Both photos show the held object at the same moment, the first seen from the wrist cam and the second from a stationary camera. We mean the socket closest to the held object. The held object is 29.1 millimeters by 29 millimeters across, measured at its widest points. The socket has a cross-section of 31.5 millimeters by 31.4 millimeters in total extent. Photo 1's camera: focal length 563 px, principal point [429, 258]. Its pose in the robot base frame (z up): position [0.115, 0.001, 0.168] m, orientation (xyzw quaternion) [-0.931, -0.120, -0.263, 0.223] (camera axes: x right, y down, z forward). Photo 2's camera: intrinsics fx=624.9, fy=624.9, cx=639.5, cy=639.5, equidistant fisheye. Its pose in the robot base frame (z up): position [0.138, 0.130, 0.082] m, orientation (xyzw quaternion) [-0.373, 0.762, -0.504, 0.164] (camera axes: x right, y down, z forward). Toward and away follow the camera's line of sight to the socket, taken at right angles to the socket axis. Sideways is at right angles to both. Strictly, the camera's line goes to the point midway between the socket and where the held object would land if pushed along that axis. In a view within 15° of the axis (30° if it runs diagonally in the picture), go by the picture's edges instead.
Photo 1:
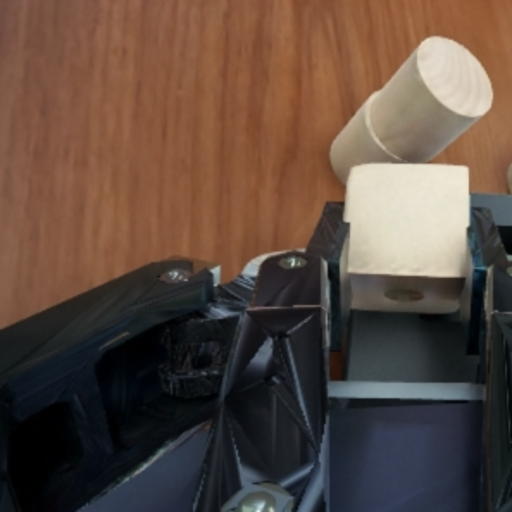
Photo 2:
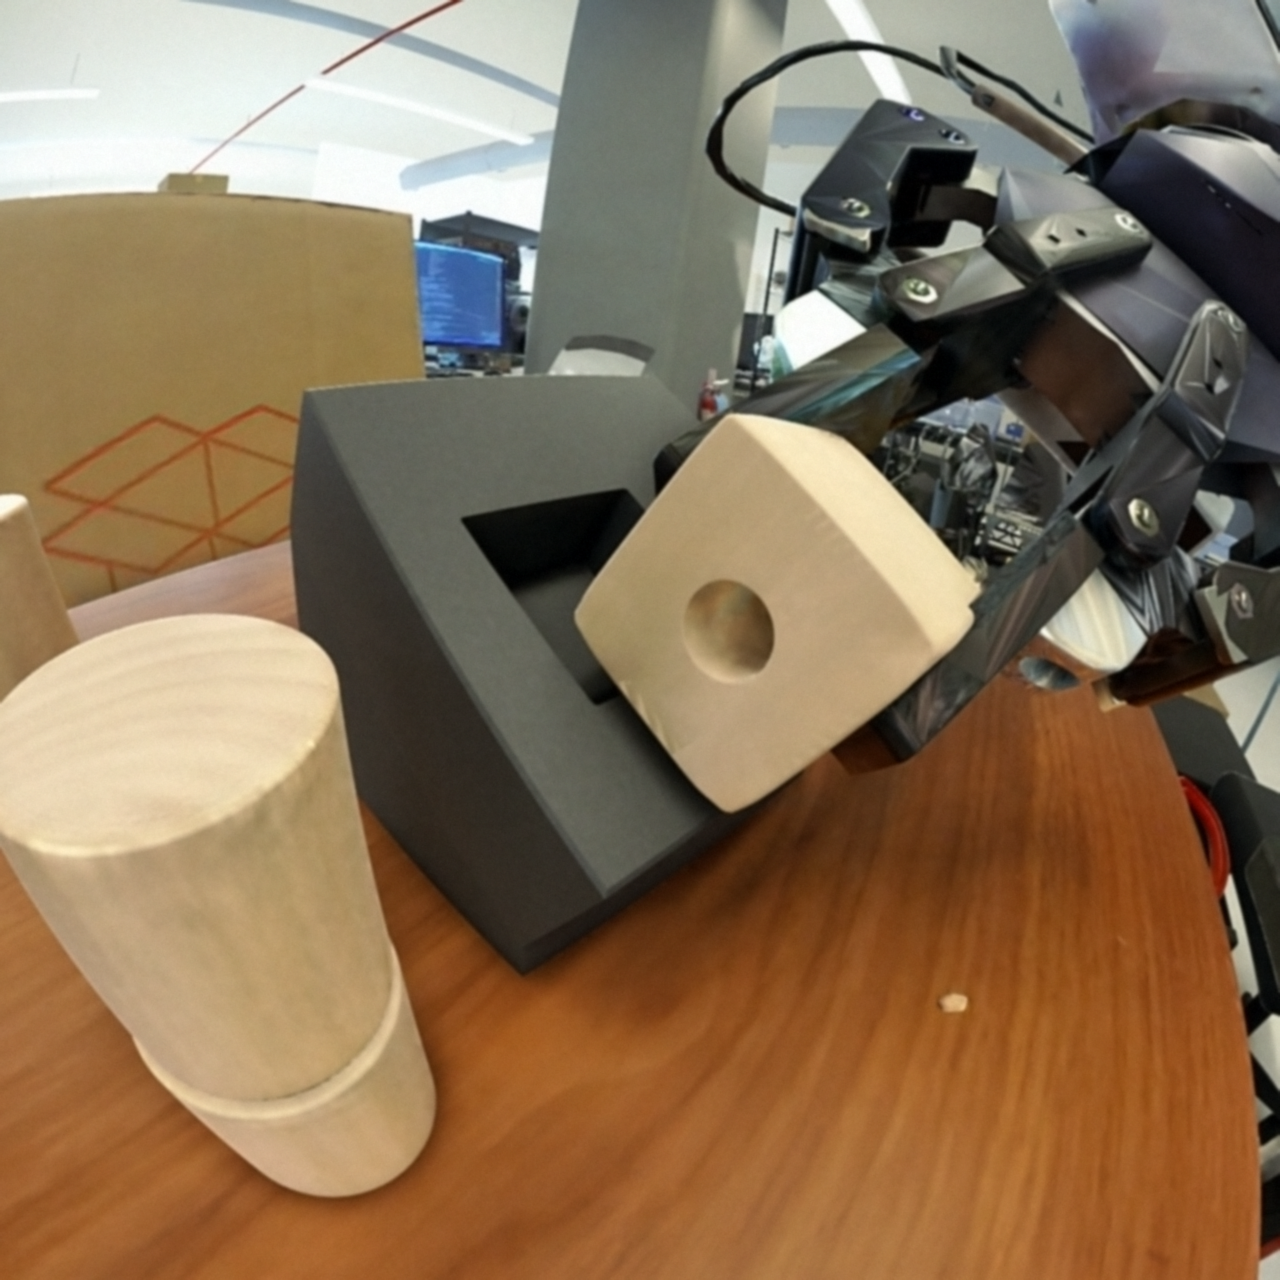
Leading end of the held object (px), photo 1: [404, 262]
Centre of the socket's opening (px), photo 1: [476, 270]
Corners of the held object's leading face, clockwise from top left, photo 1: [356, 213], [457, 218], [456, 314], [348, 310]
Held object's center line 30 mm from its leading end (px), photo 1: [407, 215]
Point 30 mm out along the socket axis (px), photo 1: [493, 213]
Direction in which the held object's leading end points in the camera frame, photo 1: [-0.06, 0.36, 0.93]
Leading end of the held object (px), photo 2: [710, 684]
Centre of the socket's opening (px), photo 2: [610, 578]
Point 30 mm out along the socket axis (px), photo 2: [723, 404]
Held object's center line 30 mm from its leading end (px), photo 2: [880, 517]
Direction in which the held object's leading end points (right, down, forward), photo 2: [-0.52, 0.61, 0.60]
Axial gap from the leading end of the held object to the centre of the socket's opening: 3 mm
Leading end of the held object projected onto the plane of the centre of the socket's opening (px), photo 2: [699, 696]
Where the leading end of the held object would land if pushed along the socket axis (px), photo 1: [404, 266]
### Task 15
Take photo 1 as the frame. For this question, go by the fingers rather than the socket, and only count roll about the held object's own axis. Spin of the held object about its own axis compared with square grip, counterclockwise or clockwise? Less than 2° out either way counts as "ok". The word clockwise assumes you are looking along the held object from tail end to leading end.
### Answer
ok
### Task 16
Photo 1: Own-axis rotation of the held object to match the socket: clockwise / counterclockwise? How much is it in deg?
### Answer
0°
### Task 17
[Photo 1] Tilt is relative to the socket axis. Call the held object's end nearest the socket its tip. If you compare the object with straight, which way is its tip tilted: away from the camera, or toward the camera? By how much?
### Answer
Away from the camera, 7 degrees
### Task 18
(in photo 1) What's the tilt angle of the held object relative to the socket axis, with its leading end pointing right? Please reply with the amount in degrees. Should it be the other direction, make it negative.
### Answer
-1
